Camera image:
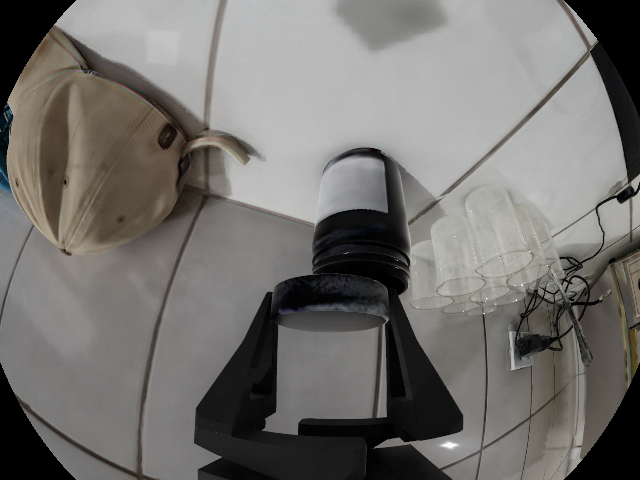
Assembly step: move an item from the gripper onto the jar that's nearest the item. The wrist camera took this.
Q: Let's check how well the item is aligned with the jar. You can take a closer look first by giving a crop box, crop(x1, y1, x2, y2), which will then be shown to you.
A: crop(200, 160, 470, 430)
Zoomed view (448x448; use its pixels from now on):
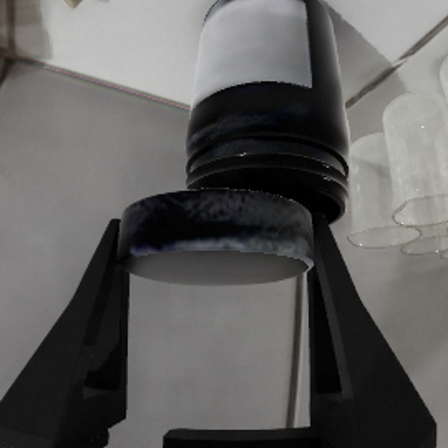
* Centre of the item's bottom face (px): (216, 224)
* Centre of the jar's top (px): (265, 214)
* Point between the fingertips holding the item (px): (215, 222)
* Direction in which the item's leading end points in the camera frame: [0.03, -0.85, 0.52]
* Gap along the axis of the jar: 6.6 mm
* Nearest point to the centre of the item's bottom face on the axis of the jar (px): (265, 231)
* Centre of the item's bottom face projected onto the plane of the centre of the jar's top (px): (217, 207)
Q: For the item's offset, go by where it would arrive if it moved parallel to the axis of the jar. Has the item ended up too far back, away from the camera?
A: No
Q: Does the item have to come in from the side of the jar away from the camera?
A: No
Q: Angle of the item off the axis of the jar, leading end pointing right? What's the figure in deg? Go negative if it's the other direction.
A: -4.2
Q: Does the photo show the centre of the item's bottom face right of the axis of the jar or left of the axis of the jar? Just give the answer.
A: Left
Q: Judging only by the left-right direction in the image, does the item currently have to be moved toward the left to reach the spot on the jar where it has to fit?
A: No
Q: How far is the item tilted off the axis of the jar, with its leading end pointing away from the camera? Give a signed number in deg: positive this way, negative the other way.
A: 0.0
